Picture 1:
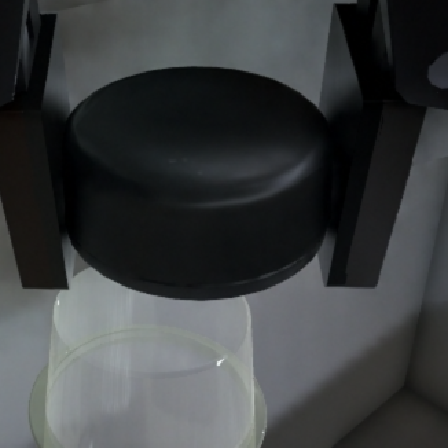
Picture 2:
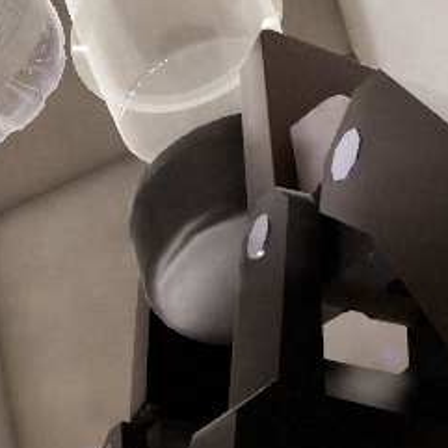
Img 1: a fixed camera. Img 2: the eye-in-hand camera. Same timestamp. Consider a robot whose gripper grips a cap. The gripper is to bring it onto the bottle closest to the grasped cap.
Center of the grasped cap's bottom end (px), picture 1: (193, 211)
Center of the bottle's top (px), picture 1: (151, 306)
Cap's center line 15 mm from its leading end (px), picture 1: (193, 127)
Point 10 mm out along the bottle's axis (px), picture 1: (152, 252)
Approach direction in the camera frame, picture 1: [0.01, 0.90, 0.43]
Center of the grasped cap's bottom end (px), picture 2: (250, 200)
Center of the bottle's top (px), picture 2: (211, 109)
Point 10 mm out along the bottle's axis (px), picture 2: (229, 153)
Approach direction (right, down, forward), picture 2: [-0.29, -0.67, 0.68]
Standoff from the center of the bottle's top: 0.0141 m
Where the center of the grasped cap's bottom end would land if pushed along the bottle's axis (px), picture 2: (225, 137)
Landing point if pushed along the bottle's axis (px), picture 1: (189, 286)

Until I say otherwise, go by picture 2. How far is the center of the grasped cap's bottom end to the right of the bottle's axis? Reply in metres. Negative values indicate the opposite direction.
0.0004

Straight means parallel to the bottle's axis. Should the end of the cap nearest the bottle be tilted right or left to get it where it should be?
left

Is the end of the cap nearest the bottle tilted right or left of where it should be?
right

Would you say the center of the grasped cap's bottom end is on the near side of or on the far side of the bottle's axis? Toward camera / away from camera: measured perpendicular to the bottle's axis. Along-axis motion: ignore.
Far side

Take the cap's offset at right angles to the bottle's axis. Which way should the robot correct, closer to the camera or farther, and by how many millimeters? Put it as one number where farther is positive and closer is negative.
-8.2 mm

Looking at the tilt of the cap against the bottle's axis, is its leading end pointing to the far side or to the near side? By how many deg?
Far side, 6 degrees

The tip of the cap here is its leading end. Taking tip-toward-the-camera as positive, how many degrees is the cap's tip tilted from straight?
-6 degrees

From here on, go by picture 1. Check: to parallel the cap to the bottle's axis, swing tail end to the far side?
Yes
